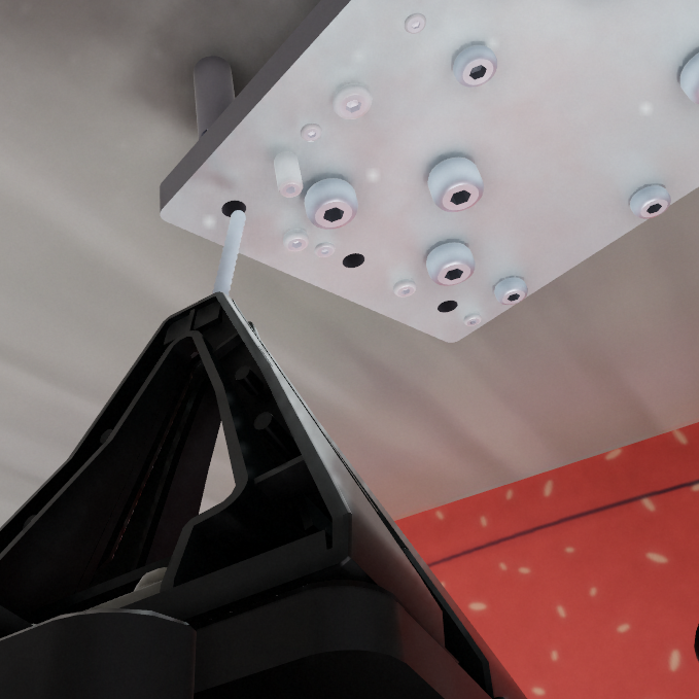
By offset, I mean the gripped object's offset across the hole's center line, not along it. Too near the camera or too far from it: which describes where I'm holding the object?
Too near the camera.
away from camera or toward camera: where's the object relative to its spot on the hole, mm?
toward camera, 6.5 mm
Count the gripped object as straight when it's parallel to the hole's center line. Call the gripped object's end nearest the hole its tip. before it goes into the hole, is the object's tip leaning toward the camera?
no
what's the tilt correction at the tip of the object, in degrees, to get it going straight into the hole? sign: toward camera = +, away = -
+9.0°
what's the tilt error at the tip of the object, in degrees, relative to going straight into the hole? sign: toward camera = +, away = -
-9.0°
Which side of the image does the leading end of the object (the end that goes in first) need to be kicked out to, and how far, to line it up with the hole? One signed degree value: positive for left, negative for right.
12.7°
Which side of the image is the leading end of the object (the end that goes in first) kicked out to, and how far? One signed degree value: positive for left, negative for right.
-12.7°
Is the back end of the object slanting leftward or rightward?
It slants leftward.
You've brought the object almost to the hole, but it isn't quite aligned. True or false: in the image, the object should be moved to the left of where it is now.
True
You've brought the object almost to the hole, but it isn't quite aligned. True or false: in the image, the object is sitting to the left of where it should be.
False
